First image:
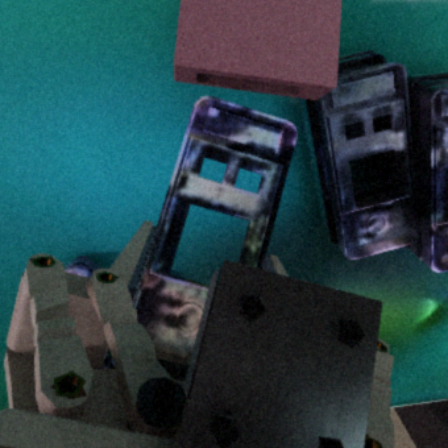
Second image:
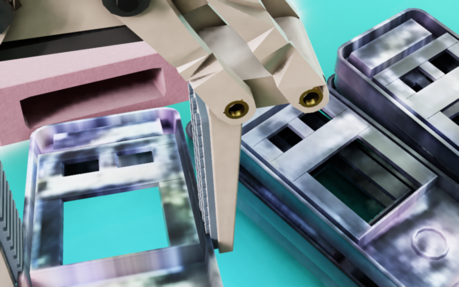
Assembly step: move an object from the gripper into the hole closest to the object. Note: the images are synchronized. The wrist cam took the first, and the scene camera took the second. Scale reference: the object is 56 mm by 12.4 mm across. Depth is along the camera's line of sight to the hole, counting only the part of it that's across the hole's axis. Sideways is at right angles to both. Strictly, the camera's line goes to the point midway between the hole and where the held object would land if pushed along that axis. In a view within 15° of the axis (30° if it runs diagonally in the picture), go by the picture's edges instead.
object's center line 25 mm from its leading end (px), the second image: (109, 161)
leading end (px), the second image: (107, 129)
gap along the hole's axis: 11.4 mm
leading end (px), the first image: (248, 110)
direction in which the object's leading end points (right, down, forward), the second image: [-0.17, -0.48, 0.86]
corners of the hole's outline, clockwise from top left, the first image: (197, 72), (310, 88), (300, 95), (195, 81)
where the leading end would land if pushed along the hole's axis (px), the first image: (249, 90)
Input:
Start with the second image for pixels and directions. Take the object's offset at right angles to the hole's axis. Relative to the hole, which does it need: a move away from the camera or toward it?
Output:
toward
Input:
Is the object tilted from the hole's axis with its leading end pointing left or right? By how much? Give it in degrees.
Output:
11 degrees right
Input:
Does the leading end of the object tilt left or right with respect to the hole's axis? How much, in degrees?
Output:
11 degrees right
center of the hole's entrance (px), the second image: (95, 97)
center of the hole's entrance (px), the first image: (252, 84)
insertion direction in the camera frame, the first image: [0.09, -0.99, 0.12]
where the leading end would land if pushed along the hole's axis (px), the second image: (100, 117)
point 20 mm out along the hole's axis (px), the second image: (106, 117)
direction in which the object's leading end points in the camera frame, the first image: [0.27, -0.95, 0.12]
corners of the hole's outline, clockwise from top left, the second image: (19, 99), (162, 66), (166, 96), (26, 129)
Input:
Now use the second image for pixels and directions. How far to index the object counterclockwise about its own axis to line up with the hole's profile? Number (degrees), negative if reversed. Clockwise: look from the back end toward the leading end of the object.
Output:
0
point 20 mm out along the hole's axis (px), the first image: (248, 123)
